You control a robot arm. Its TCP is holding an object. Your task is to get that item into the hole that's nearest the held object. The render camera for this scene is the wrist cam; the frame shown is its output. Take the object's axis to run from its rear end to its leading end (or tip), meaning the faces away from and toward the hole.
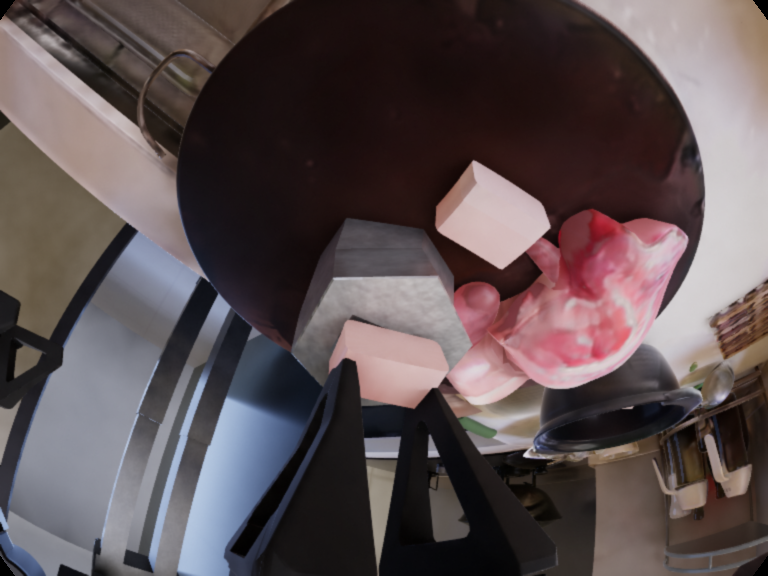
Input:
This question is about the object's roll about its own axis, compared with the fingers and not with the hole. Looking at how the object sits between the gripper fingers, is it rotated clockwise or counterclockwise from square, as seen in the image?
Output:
Counterclockwise
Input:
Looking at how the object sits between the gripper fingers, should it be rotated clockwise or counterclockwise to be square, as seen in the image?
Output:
Clockwise
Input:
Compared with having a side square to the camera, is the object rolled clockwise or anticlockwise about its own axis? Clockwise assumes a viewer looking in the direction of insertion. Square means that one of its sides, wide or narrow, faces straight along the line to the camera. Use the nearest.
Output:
clockwise
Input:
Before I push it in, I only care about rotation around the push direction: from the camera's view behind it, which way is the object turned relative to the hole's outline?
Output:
Counterclockwise
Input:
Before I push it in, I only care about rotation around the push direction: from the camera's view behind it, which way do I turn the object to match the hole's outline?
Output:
Clockwise
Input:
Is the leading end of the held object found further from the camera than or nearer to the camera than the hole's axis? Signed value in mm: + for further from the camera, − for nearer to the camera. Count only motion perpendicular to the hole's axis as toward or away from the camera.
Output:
-2.5
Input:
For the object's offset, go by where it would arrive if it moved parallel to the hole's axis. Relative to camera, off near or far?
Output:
Near
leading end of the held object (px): x=384, y=349
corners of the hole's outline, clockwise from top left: x=354, y=311, x=438, y=349, x=409, y=383, x=328, y=351
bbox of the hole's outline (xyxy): [328, 311, 438, 383]
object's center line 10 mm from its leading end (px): x=387, y=366
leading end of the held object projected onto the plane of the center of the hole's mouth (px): x=383, y=346
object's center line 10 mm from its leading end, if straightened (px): x=387, y=366
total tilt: 1°
